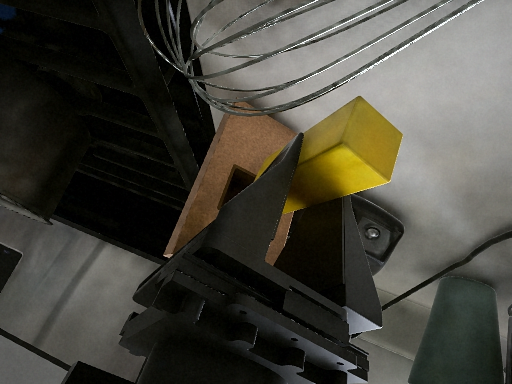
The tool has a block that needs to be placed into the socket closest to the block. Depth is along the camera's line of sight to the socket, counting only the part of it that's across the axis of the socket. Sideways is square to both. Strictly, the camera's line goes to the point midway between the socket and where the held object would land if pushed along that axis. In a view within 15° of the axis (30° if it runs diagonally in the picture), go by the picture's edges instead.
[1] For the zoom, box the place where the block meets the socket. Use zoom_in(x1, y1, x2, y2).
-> zoom_in(200, 90, 440, 330)
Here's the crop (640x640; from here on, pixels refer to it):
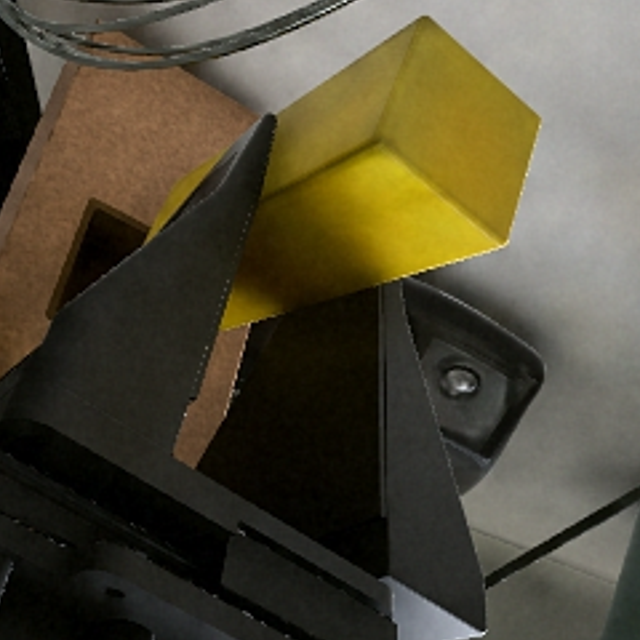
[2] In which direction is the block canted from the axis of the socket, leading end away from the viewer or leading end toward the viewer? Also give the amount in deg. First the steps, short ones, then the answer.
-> Leading end at (197, 256)
50 mm back along its center line: (332, 192)
If it were straight, that would be at (329, 189)
The difference has a component of 1.2 px away from the viewer
At about 4.01 px/mm, that's 1.2 / 4.01 = 0.3 mm
Its tail end leans asin(0.3 / 50) = 0° that way
Answer: 0°
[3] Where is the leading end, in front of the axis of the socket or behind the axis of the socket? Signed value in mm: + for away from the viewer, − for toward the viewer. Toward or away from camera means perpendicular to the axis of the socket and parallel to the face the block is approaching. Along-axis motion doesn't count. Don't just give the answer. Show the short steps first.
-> Leading end at (197, 256), socket at (129, 284)
Gap along the axis ≈ 20.3 mm
Pushed straight in, it lands at (160, 275)
Its miss has a component of 31.4 px away from the viewer
Scale that way ≈ 3.35 px/mm
Offset = 31.4 / 3.35 = 9.4 mm
Answer: 9.4
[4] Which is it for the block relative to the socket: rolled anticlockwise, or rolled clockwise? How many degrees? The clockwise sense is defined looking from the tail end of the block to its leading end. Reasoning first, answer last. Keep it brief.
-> Across its leading end, its midline runs from (152, 224) to (242, 287)
Matched to the socket, that would run from (149, 230) to (244, 280)
So it's rolled about 8° clockwise
Answer: Clockwise, 8°
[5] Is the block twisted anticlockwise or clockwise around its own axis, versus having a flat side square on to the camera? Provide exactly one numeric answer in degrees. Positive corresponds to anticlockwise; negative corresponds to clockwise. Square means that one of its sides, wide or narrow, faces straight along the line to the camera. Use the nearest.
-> 34
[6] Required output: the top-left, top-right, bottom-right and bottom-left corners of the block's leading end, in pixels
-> (174, 181), (261, 243), (221, 333), (128, 270)
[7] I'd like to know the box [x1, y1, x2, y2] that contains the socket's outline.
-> [54, 206, 197, 363]
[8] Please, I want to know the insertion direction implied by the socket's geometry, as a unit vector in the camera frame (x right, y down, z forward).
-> [-0.43, 0.23, 0.87]
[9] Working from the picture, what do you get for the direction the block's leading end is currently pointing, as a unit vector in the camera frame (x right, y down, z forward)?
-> [-0.45, 0.22, 0.87]
